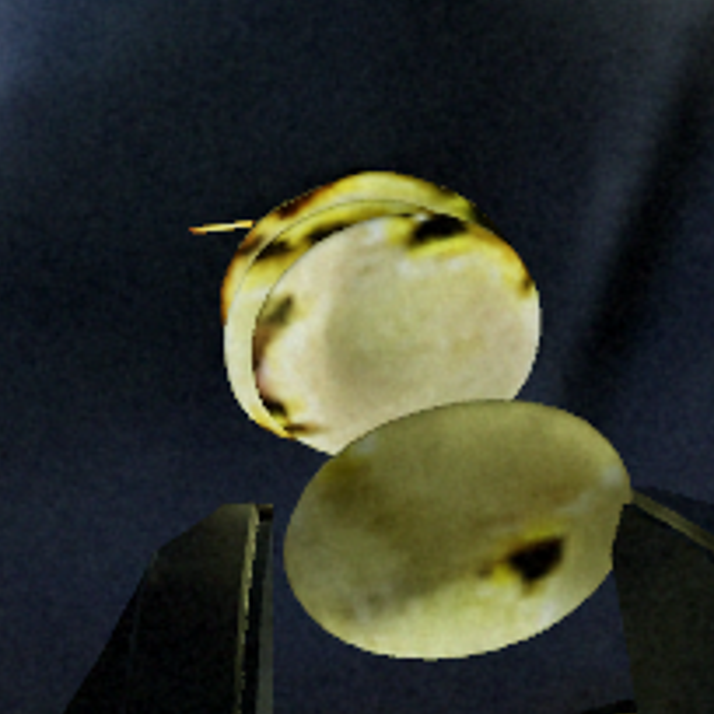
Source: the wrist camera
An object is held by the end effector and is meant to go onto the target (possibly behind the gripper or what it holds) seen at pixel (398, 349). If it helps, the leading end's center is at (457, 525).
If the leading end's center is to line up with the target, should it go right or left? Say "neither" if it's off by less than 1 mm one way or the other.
neither

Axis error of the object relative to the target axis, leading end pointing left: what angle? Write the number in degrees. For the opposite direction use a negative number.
-1

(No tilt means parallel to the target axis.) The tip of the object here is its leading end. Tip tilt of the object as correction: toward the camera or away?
As correction, the tip should be tilted 4° away from the camera.

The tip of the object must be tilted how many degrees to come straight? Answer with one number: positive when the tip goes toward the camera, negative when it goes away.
-4°
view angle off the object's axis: 47 degrees
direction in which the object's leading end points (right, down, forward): [-0.10, -0.70, 0.71]
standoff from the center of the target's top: 30.1 mm
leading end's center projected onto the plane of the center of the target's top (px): (400, 351)
